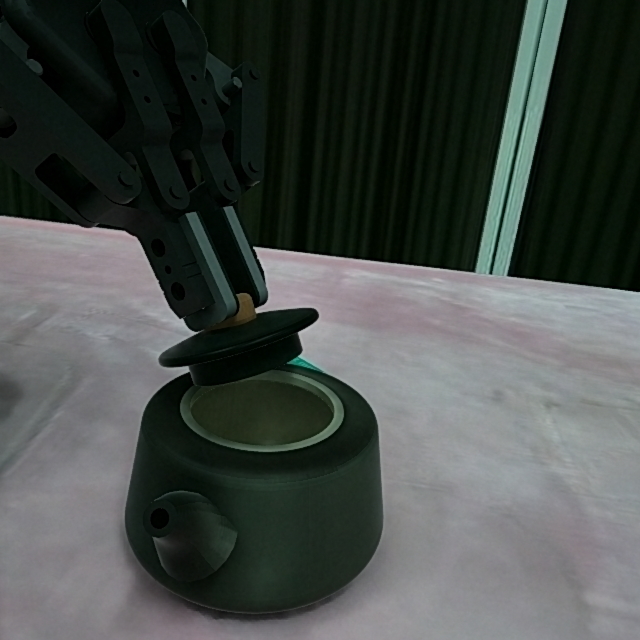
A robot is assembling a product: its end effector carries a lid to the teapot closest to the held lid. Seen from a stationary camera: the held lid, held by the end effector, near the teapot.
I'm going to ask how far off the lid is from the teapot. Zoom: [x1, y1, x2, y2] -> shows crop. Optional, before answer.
[90, 220, 360, 490]
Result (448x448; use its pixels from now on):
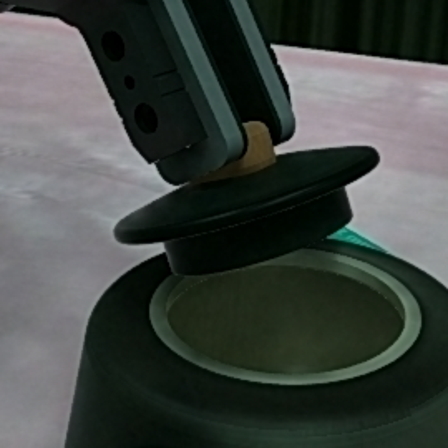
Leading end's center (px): [263, 242]
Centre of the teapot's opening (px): [287, 306]
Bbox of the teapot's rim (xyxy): [166, 252, 406, 373]
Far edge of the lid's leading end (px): [272, 222]
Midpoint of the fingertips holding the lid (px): [220, 129]
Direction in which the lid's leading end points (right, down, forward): [0.27, 0.95, 0.15]
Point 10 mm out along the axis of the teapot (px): [289, 266]
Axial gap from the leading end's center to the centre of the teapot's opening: 11.4 mm
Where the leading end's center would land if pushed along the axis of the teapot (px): [261, 286]
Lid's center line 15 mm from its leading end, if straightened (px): [266, 180]
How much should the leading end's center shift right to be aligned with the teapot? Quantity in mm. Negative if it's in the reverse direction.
6.1
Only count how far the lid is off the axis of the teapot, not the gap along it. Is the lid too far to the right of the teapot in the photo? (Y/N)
N
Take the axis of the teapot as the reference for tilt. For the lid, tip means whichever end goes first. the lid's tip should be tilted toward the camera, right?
no
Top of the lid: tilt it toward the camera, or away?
Toward
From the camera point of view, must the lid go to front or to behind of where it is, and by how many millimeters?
To front, 8.5 mm
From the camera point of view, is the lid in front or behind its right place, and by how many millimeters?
Behind, 8.5 mm
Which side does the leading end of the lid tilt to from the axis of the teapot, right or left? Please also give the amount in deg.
Right, 20°
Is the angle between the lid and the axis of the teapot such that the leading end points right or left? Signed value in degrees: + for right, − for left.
20
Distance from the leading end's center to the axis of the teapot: 10.5 mm
